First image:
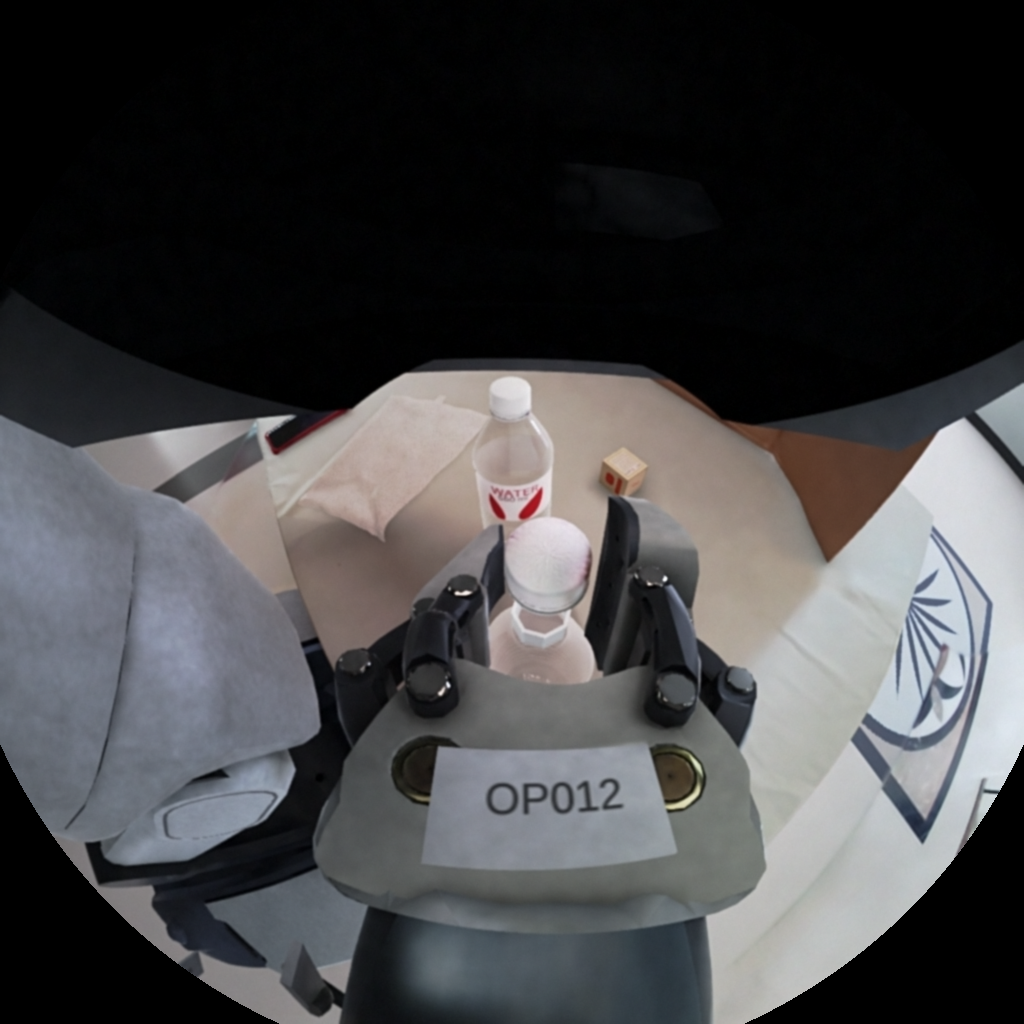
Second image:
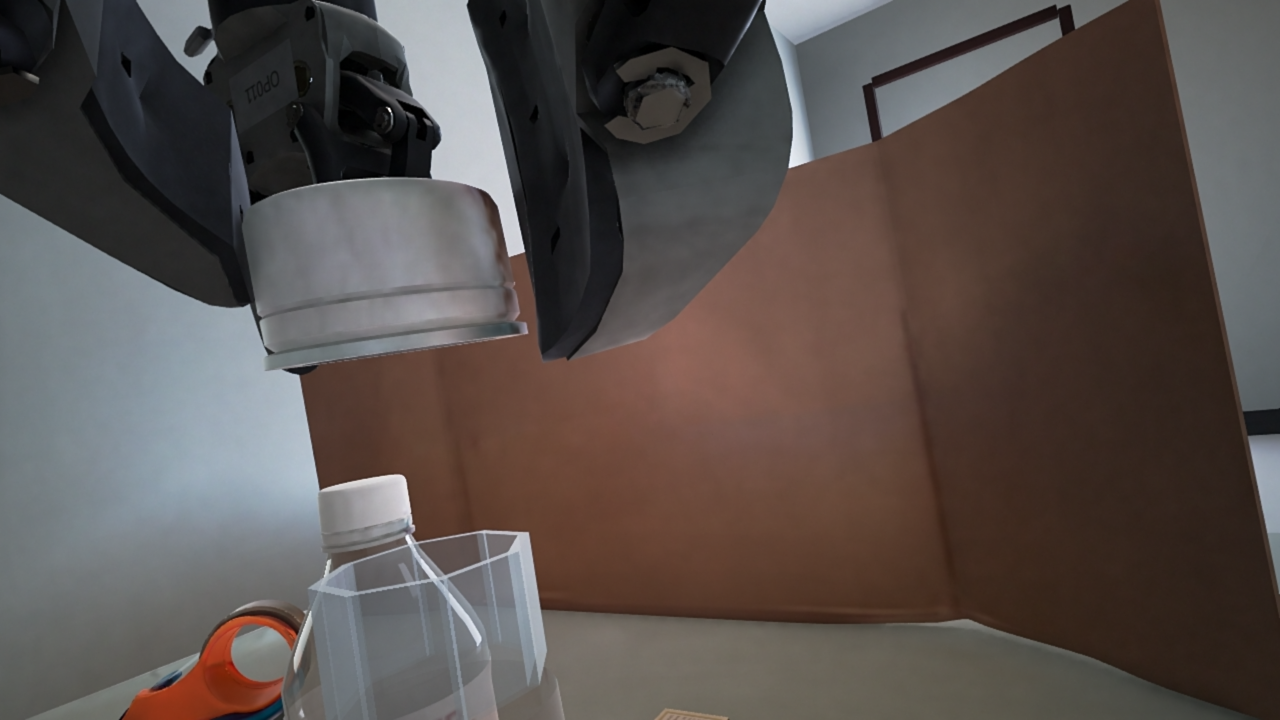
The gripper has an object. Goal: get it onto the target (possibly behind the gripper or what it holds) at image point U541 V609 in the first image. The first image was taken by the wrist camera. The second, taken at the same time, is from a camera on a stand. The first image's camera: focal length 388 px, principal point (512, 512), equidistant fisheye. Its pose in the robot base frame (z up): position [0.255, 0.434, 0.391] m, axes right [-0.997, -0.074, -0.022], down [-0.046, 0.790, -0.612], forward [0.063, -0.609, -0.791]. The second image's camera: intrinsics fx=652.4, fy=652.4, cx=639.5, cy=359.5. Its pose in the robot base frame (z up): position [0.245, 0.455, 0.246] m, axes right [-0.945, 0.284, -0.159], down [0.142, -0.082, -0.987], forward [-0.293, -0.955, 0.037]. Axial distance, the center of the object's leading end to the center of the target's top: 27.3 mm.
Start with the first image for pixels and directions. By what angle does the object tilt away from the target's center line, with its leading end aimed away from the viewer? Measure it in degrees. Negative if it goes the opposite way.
5
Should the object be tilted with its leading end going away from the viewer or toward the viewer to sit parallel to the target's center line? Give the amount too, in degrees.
toward, 5 degrees
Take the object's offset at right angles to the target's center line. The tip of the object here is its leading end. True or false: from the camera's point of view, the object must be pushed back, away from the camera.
False
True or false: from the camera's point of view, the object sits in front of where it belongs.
False
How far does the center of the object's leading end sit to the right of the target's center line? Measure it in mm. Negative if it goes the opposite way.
0.7
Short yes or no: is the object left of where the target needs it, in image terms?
No
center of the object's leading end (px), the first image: (547, 575)
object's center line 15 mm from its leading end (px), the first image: (549, 558)
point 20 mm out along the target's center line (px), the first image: (543, 589)
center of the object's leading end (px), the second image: (404, 351)
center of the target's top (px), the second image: (426, 558)
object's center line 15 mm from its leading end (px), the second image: (386, 240)
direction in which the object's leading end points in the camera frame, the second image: [0.14, 0.99, 0.05]
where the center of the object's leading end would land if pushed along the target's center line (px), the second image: (434, 551)
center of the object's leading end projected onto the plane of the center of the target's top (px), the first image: (544, 603)
